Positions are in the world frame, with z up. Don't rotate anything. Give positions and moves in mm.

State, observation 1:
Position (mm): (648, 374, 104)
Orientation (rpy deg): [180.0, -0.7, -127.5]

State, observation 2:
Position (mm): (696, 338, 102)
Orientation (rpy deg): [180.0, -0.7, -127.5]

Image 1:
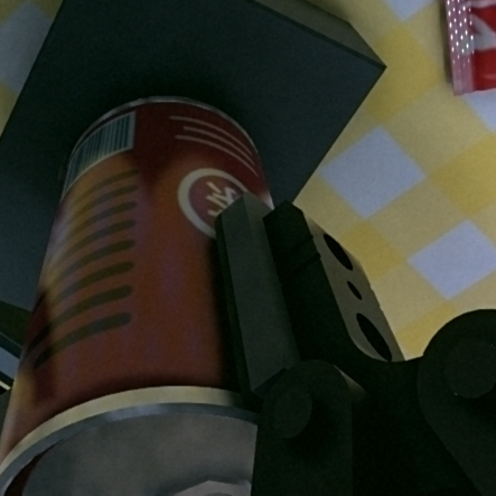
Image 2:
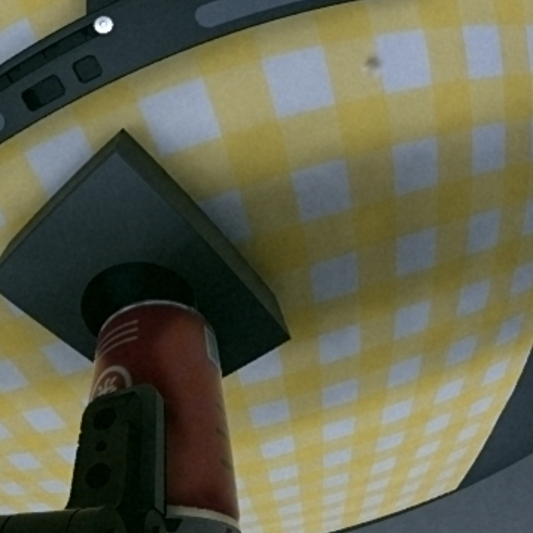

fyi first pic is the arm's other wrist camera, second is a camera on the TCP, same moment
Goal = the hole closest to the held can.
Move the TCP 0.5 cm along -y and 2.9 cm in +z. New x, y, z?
(696, 333, 131)
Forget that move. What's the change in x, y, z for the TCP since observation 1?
(48, -36, -2)
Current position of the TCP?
(696, 338, 102)
